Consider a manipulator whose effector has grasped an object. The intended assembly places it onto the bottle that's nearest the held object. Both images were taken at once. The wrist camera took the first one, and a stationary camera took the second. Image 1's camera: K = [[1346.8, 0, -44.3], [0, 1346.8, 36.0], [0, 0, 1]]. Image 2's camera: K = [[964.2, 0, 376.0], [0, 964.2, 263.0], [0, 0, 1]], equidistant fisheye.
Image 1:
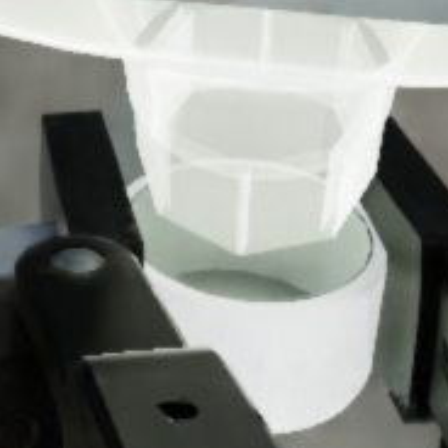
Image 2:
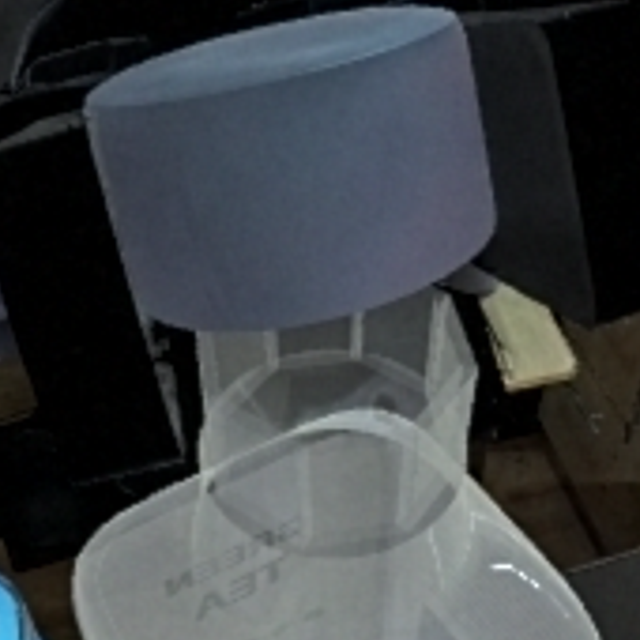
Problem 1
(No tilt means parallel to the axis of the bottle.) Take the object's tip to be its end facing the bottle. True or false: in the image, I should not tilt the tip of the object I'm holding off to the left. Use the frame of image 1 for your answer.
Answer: False
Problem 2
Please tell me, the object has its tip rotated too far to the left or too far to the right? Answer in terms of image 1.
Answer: Too far to the right.
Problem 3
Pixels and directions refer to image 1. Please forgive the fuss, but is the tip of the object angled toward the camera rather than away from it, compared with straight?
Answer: No
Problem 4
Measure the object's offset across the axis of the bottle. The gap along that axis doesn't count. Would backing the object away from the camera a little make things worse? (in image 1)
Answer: No
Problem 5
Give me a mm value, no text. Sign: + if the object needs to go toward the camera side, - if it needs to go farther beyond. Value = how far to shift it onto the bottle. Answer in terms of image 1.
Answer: -3
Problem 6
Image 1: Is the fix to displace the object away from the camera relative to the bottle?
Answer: Yes
